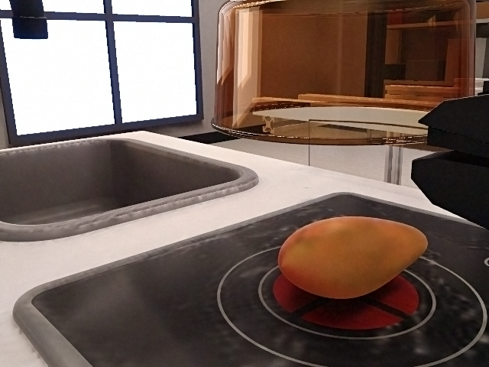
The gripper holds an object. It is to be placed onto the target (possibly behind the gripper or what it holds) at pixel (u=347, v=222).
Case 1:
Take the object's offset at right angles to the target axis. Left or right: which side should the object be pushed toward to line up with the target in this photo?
right
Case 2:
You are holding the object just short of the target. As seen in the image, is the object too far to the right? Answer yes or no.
No
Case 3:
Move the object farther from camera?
No
